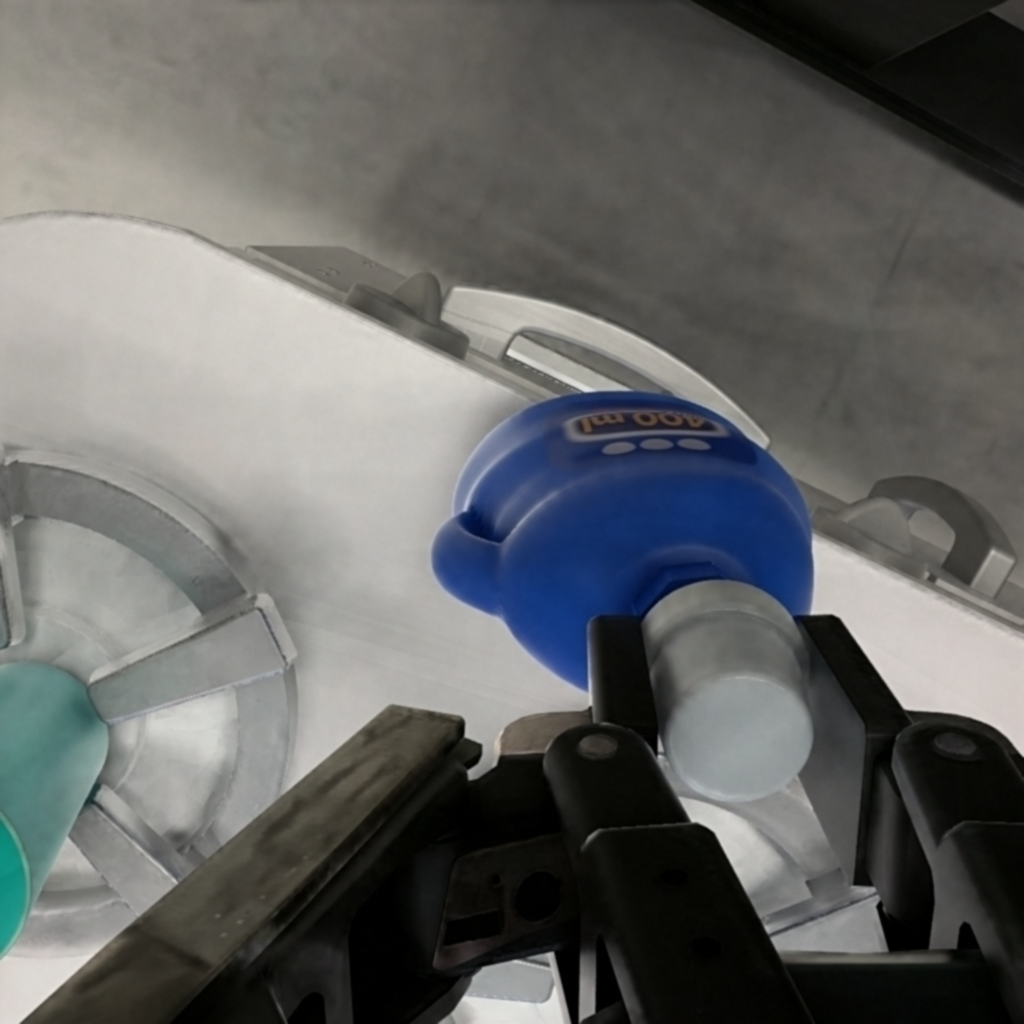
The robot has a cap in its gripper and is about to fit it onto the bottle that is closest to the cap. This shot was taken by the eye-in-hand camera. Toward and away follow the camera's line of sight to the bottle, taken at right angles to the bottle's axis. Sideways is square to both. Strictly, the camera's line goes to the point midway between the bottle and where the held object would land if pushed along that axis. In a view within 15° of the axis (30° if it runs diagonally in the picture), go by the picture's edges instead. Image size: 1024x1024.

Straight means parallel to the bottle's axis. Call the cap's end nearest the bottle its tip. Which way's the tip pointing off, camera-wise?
Toward the camera.
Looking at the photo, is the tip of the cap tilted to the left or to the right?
To the right.
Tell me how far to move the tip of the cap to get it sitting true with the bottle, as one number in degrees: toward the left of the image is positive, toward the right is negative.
7°
